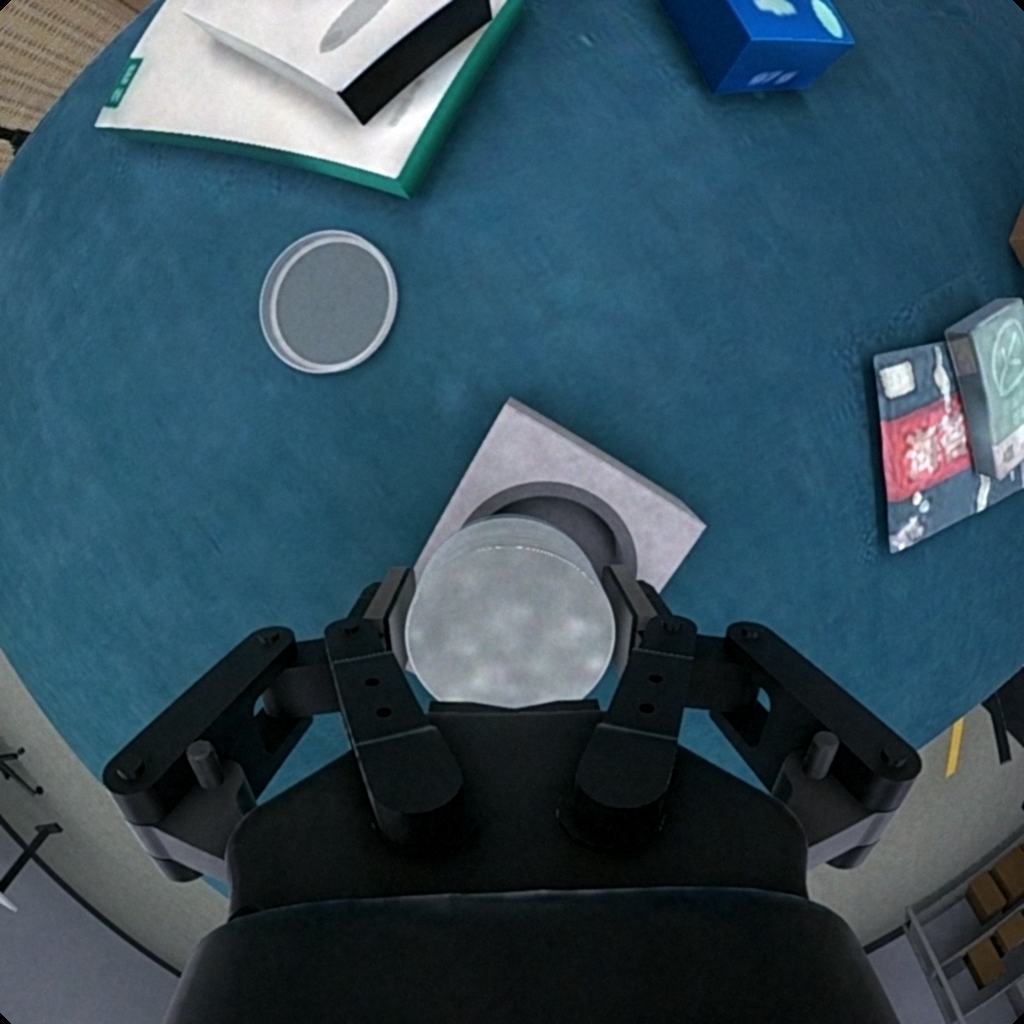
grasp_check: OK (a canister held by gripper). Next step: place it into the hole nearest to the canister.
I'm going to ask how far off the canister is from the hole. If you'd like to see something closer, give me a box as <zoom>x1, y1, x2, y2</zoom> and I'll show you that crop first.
<zoom>330, 390, 700, 760</zoom>
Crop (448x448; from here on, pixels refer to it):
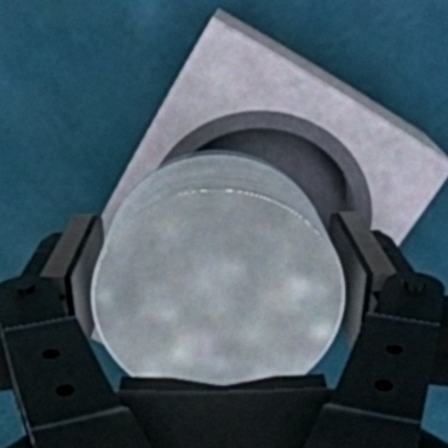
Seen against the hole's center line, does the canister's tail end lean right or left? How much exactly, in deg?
Right, 4°
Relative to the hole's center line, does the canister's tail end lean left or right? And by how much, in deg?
Right, 4°
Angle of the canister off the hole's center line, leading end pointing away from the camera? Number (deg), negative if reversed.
2
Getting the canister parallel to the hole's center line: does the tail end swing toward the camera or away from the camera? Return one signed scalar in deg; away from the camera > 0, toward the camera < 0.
2
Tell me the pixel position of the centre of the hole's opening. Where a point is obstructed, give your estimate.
[259, 222]
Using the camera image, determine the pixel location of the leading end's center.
[216, 250]
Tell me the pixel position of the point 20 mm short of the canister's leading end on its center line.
[217, 286]
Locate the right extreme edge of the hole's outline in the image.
[355, 224]
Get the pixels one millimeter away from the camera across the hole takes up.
3.1
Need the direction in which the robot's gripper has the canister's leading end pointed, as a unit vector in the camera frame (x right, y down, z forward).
[-0.03, -0.26, 0.97]
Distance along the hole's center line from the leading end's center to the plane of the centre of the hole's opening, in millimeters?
18.8 mm
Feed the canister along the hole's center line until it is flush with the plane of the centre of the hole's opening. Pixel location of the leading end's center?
[219, 222]
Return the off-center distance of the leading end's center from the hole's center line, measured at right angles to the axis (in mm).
11.8 mm
